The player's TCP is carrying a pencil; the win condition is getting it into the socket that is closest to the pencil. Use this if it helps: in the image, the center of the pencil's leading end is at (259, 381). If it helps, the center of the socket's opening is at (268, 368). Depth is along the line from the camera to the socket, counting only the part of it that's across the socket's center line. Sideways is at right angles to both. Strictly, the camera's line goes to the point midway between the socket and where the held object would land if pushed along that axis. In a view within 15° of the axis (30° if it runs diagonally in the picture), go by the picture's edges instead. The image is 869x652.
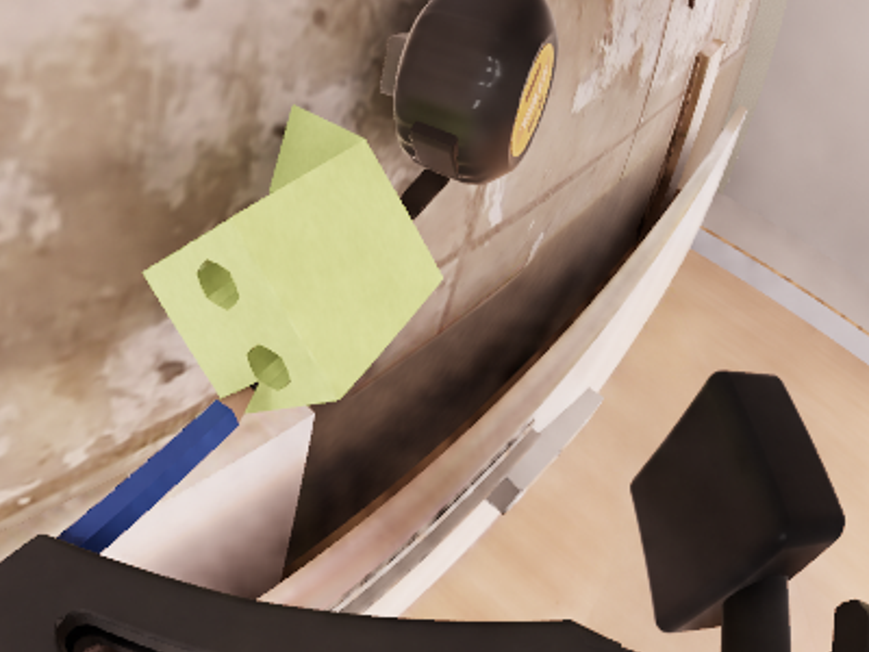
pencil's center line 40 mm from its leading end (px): (112, 515)
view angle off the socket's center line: 54.7°
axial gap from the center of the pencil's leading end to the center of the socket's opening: 2.0 mm
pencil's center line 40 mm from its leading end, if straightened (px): (108, 510)
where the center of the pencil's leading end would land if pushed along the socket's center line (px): (265, 376)

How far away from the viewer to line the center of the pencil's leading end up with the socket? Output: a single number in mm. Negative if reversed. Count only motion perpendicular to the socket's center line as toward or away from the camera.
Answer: -2.7

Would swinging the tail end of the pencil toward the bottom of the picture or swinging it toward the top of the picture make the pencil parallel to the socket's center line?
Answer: up

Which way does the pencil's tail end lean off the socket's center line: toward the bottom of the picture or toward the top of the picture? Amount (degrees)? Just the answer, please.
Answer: down, 1.5°

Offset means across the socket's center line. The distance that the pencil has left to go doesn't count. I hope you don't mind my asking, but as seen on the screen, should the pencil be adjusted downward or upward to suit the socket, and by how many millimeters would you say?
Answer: Upward, 0.9 mm

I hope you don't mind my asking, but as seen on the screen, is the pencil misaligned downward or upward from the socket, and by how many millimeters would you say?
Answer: Downward, 0.9 mm
